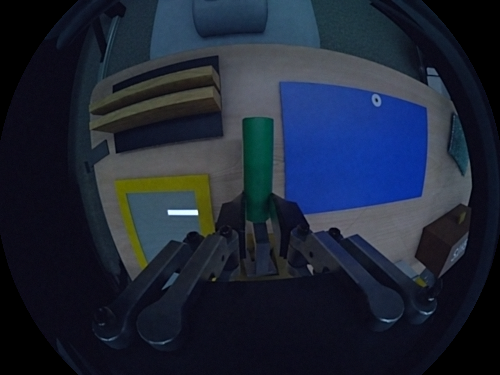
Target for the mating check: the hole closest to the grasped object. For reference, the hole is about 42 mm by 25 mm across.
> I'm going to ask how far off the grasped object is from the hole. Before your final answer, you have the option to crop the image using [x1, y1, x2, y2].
[100, 60, 360, 320]
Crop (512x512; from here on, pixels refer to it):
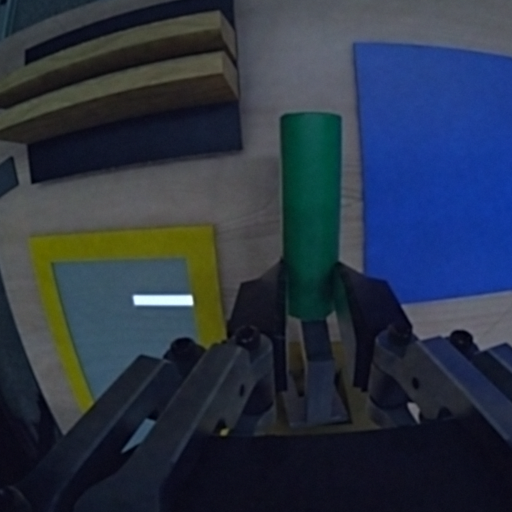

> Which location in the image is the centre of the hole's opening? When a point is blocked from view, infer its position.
(319, 393)

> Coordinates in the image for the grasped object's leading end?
(308, 393)

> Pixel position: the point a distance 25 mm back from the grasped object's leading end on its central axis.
(308, 348)

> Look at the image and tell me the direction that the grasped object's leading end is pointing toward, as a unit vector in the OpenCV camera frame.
[0.00, 0.95, 0.31]

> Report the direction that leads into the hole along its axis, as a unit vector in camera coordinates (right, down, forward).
[0.00, 0.96, 0.27]

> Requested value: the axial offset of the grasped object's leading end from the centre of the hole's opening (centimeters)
0.22 cm

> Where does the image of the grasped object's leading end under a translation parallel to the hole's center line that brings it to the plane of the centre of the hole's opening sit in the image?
(307, 397)

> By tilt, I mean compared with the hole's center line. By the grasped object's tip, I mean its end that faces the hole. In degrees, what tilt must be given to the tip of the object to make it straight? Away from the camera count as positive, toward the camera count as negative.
-2.0°

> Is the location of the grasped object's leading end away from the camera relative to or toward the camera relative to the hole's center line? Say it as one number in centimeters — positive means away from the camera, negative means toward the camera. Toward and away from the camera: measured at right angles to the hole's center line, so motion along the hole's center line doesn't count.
-0.25

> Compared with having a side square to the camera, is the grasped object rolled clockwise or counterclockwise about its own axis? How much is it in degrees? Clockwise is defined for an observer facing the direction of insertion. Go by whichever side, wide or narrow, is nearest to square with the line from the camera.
counterclockwise, 13.0°

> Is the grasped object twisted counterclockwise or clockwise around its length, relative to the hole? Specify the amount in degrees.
counterclockwise, 9.8°

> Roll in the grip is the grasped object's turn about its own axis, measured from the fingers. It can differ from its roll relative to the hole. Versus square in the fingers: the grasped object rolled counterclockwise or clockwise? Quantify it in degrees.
counterclockwise, 9.7°
